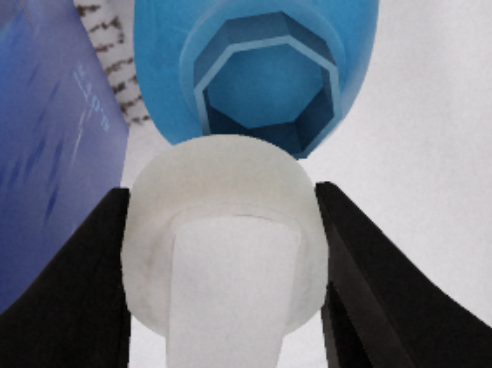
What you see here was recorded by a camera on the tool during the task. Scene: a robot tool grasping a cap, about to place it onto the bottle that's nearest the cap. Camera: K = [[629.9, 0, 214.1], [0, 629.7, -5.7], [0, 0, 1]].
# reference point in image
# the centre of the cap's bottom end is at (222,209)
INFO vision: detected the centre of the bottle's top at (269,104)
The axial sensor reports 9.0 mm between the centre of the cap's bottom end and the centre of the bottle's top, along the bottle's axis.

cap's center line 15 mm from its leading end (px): (225,285)
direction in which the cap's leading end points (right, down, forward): [-0.02, -0.44, 0.90]
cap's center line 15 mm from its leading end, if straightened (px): (226,277)
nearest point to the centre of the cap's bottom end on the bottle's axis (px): (275,132)
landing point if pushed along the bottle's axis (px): (220,176)

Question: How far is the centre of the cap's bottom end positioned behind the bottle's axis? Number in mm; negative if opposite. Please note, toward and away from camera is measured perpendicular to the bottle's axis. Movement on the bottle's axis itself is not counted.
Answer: 13.6

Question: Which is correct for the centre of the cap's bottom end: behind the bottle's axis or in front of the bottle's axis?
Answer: behind

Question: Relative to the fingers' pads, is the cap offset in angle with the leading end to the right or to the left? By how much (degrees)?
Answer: left, 0.2°

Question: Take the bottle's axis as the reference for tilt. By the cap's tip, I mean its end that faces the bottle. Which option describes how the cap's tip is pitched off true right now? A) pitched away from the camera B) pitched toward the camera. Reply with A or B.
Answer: B

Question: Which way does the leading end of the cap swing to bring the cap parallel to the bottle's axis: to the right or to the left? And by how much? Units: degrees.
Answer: left, 1.1°

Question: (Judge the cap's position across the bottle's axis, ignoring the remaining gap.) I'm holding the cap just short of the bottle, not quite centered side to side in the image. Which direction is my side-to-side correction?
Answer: Rightward.
